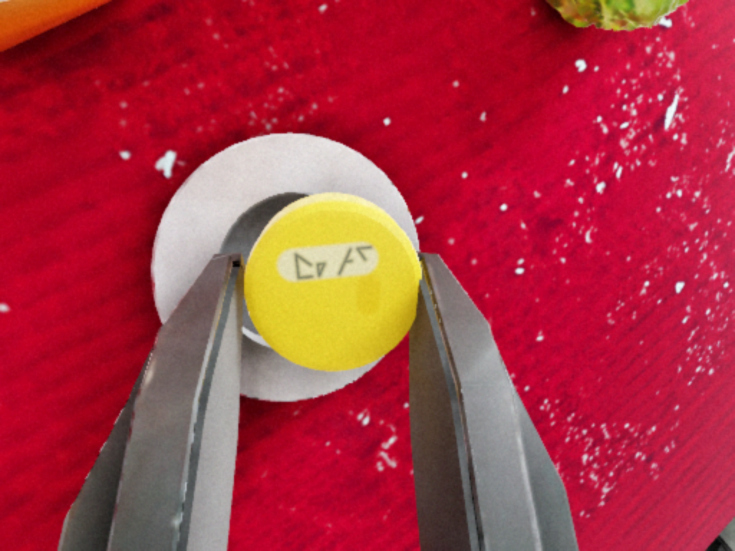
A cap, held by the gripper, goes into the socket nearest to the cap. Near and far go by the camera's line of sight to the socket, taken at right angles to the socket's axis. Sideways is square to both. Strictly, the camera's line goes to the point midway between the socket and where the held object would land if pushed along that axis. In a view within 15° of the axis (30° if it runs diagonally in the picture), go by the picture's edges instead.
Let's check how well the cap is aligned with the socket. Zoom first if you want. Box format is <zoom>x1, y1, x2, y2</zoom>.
<zoom>160, 60, 510, 410</zoom>
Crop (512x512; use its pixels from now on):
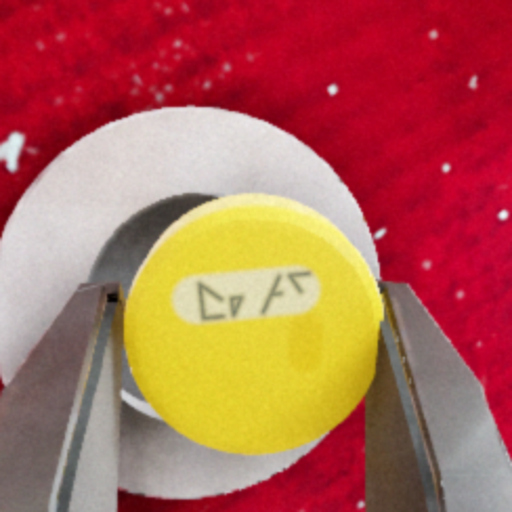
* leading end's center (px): (254, 312)
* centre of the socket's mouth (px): (206, 311)
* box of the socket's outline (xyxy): [82, 192, 315, 425]
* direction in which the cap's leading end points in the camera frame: [-0.10, -0.26, 0.96]
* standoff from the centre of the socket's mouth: 4.7 mm
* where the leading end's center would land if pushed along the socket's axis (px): (244, 307)
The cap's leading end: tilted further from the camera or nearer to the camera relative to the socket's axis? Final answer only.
further
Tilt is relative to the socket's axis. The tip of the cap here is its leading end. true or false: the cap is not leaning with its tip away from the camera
false
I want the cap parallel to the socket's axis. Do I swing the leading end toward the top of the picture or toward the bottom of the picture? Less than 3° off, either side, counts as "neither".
down
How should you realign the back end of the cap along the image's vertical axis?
Tilt it up
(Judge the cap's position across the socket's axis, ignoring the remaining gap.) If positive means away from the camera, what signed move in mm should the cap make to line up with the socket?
-4.5 mm
